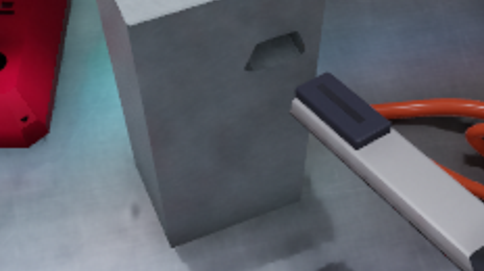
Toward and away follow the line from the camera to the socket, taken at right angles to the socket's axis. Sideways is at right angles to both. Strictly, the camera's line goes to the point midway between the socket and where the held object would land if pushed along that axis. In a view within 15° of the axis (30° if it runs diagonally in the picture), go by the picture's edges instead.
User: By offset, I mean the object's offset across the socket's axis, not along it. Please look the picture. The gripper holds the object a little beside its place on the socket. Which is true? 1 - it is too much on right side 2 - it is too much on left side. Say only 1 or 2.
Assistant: 1

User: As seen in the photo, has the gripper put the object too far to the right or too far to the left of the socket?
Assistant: It has put it too far to the right.

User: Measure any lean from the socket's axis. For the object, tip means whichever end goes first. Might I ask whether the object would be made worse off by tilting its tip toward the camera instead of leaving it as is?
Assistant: No

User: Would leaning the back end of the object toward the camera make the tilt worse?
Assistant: Yes

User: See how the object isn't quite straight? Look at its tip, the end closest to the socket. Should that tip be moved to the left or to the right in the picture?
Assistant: Right

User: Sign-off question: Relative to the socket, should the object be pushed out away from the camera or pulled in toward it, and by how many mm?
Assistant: In toward the camera, 5.4 mm

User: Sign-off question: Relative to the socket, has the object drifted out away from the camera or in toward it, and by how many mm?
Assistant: Out away from the camera, 5.4 mm

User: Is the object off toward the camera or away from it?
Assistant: away
